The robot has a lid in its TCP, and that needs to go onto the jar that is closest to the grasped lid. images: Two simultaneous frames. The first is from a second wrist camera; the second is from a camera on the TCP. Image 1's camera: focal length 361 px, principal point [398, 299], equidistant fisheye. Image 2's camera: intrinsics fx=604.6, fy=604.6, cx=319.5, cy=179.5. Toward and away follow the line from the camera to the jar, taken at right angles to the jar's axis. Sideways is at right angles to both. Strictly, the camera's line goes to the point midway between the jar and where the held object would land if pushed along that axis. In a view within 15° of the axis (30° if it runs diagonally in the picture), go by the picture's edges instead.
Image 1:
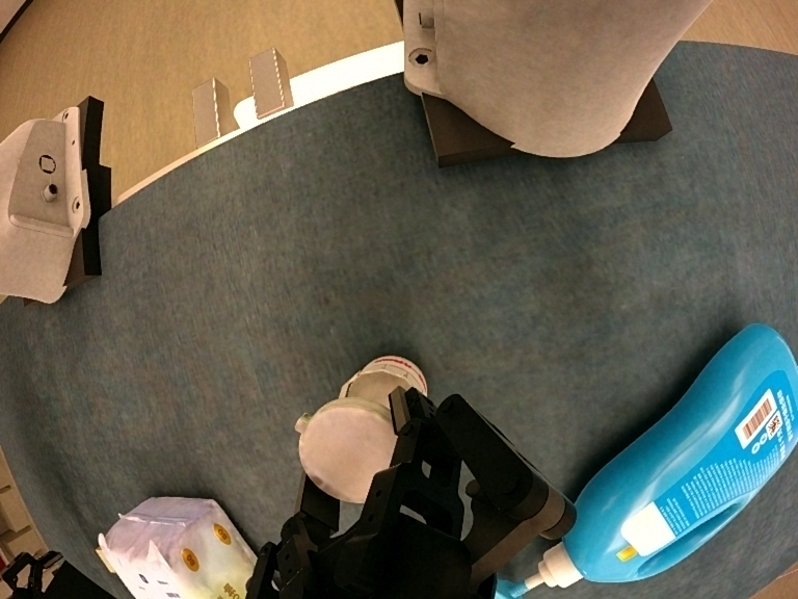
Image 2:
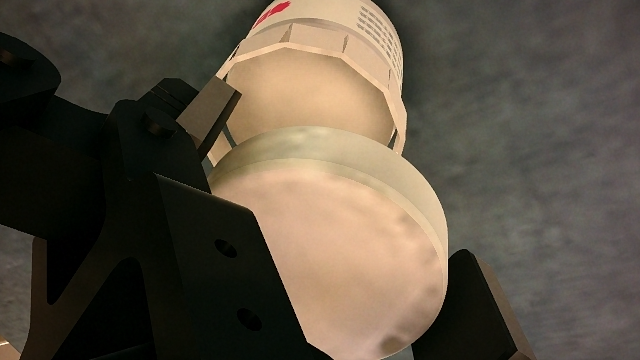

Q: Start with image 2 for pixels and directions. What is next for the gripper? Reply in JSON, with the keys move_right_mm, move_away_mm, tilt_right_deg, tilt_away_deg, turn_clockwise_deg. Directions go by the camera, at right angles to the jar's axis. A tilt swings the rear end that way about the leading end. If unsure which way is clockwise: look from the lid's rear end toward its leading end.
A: {"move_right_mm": -9.9, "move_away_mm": -2.9, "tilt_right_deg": 2, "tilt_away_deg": 1, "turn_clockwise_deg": 0}
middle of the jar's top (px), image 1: [380, 412]
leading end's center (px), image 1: [357, 446]
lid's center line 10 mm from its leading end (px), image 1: [353, 454]
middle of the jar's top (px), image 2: [300, 141]
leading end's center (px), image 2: [320, 233]
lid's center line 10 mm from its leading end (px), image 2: [312, 265]
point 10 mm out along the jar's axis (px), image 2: [292, 164]
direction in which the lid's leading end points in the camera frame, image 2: [0.17, -0.56, 0.81]
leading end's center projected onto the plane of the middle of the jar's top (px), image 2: [336, 160]
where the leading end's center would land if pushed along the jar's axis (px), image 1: [368, 425]
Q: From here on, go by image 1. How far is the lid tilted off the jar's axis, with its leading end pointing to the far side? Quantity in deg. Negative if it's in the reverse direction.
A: 2
